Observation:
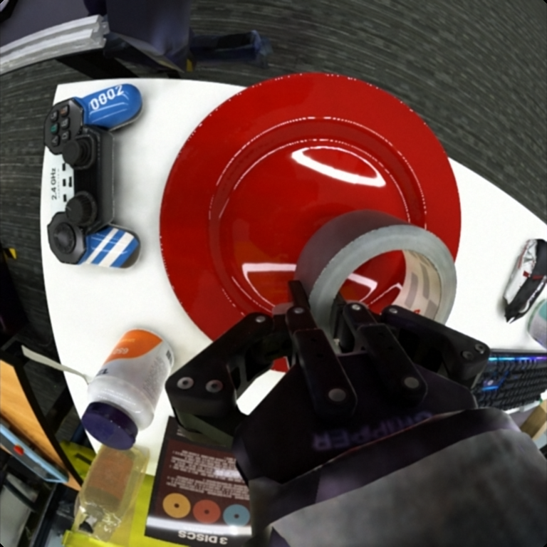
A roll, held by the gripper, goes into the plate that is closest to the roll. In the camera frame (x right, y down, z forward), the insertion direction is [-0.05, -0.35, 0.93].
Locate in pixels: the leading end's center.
[362, 278]
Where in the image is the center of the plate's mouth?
[327, 244]
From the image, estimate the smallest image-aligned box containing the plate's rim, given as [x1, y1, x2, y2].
[165, 81, 454, 370]
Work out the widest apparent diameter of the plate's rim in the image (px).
295 px
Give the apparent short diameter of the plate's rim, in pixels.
285 px
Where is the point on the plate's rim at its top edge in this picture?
[330, 81]
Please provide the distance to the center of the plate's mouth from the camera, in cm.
20.3 cm
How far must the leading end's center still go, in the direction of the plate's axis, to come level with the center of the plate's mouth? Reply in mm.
20.7 mm
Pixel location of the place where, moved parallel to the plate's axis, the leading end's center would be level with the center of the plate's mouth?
[353, 269]
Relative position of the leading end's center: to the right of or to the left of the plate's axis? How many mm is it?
right, 23.1 mm
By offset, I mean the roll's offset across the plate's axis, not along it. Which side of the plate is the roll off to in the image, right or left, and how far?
Right, 23.1 mm
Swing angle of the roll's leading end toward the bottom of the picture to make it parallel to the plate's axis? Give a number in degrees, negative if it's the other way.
+1
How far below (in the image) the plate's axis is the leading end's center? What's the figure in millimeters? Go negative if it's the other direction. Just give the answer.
+20.9
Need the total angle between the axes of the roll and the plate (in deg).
1°
